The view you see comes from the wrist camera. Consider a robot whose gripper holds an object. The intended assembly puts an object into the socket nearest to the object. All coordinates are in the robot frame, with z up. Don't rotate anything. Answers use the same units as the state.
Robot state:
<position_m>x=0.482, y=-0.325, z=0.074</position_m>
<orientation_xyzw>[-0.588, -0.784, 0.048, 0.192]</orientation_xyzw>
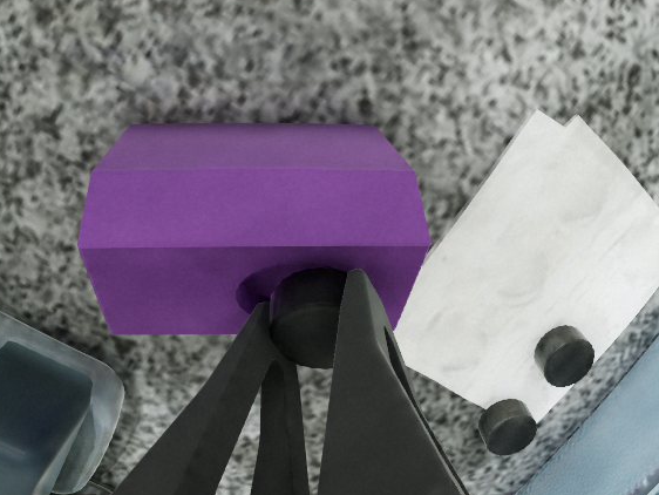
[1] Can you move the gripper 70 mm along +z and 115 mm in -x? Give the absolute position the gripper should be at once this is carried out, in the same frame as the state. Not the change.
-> x=0.367, y=-0.325, z=0.144
